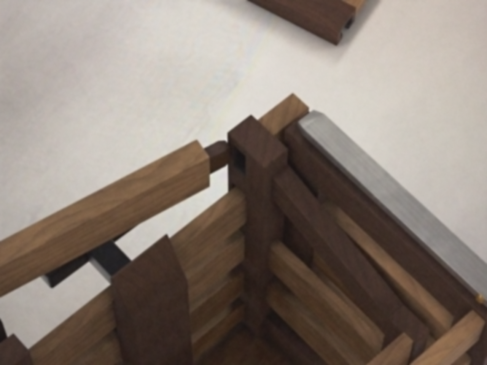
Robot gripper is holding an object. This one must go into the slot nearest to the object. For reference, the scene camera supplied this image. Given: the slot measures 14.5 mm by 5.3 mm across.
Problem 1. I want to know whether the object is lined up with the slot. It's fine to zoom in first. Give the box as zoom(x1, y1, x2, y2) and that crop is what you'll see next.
zoom(140, 110, 290, 260)
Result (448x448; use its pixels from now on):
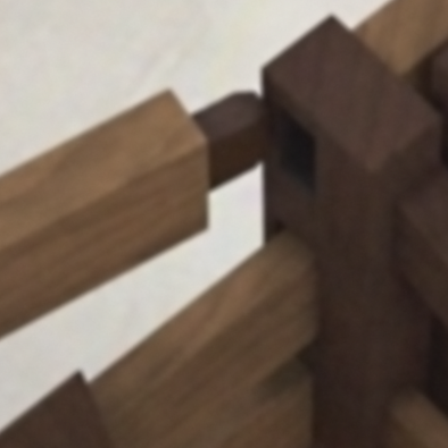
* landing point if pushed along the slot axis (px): x=267, y=117
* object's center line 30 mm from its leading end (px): x=49, y=232
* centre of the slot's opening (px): x=297, y=153
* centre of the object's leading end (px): x=262, y=121
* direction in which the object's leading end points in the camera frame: [0.85, -0.45, 0.26]
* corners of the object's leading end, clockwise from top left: x=253, y=84, x=271, y=110, x=272, y=157, x=253, y=131
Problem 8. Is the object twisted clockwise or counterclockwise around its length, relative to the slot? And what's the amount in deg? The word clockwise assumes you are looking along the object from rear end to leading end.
0°
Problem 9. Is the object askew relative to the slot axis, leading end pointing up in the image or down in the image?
down
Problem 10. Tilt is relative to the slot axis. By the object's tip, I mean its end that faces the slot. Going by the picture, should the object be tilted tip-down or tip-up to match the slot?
tip-up
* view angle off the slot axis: 70°
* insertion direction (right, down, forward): [0.74, -0.58, 0.33]
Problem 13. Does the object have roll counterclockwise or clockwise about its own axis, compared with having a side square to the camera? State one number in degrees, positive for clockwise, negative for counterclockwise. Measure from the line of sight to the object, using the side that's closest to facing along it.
-27
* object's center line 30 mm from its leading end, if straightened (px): x=76, y=264
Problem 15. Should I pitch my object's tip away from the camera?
Yes.
